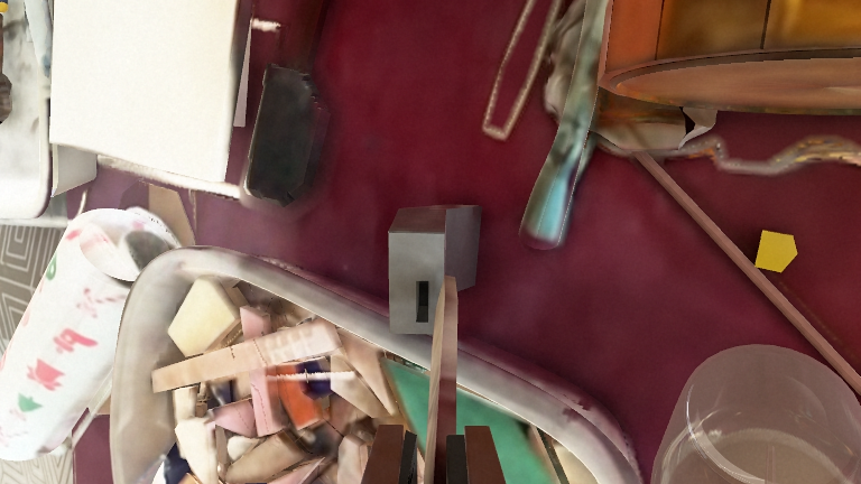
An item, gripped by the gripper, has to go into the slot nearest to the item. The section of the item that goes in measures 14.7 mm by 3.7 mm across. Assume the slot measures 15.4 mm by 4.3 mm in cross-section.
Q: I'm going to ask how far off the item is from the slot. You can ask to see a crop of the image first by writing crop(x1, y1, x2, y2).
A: crop(320, 200, 510, 390)
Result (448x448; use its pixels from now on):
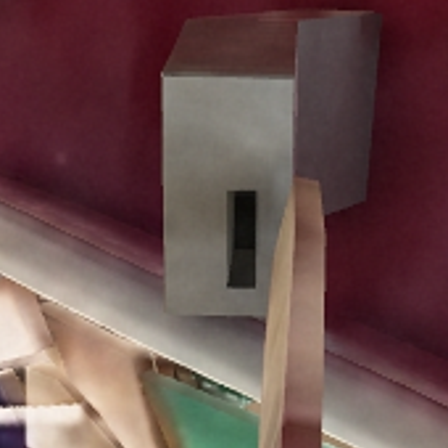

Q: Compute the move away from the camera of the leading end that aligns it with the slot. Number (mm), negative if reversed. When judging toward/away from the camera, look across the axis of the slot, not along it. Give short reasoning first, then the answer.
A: Leading end at (296, 218), slot at (241, 239)
Gap along the axis ≈ 6.7 mm
Pushed straight in, it lands at (296, 202)
Its miss has a component of 42.0 px towards the camera
Scale that way ≈ 6.43 px/mm
Offset = 42.0 / 6.43 = 6.5 mm
So: 6.5

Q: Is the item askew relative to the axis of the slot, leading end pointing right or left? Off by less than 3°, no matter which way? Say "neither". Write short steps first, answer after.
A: Leading end at (296, 218)
50 mm back along its center line: (289, 391)
If it were straight, that would be at (289, 385)
The difference has a component of 0.5 px right
At about 9.57 px/mm, that's 0.5 / 9.57 = 0.1 mm
Its back end leans asin(0.1 / 50) = 0° that way
So: neither

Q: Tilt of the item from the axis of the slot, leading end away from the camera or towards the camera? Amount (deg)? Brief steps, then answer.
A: If it were straight, the item would be seen about 20° from end-on
It's seen about 21° from end-on
Its back end leans 21 - 20 = 1° away from the camera, so its leading end points towards the camera
So: 1° towards

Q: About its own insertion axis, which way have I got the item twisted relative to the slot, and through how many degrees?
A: Clockwise, through 13 degrees.

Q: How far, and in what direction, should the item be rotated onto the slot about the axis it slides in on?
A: 13 degrees counterclockwise

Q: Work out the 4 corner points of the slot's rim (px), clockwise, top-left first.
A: (227, 189), (256, 190), (255, 288), (226, 287)

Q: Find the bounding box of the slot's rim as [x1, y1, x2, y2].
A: [226, 189, 256, 288]

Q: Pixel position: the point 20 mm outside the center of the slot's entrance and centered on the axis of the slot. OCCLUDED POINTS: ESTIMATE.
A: (233, 294)

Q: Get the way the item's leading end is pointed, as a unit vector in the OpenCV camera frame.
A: [0.04, -0.27, 0.96]

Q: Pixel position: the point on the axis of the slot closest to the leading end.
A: (239, 256)
